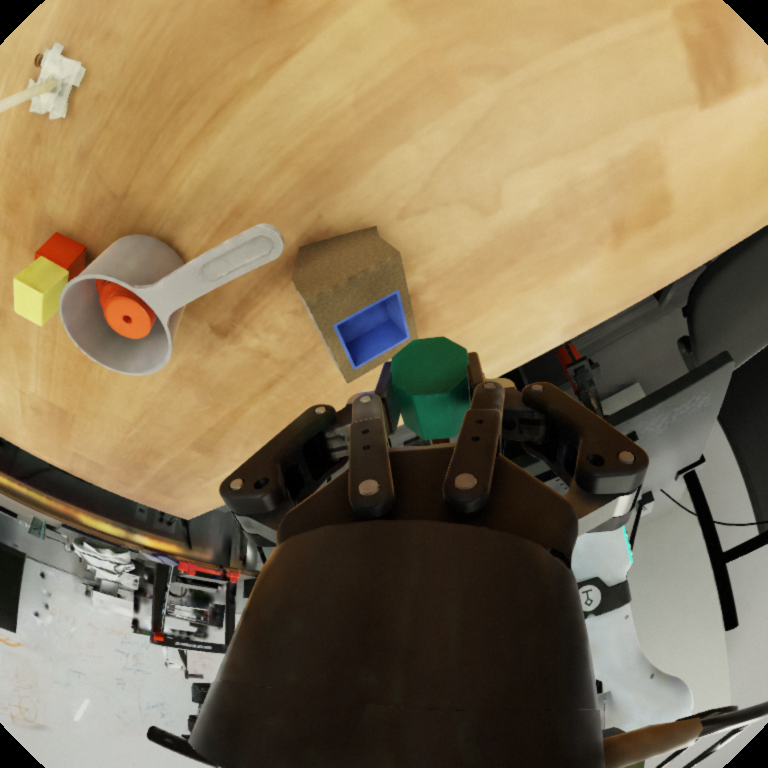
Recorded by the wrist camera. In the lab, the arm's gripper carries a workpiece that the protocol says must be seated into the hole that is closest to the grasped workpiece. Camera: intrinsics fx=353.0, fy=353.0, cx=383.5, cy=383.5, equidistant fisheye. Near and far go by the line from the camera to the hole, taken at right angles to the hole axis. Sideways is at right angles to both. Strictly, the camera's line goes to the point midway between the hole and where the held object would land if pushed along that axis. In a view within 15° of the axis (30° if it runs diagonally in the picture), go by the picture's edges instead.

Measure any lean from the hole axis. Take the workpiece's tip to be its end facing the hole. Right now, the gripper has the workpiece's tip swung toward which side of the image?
Left
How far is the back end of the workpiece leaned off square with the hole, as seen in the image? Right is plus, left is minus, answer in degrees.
14.7°
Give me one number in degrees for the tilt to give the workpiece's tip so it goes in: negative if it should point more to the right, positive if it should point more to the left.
-14.7°
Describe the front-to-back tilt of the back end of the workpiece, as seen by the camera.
Leaning toward the camera
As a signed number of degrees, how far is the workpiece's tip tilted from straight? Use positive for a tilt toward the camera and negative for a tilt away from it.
-2.0°
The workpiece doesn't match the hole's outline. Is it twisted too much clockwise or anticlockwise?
clockwise
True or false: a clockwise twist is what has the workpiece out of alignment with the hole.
True
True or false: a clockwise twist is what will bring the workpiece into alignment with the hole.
False
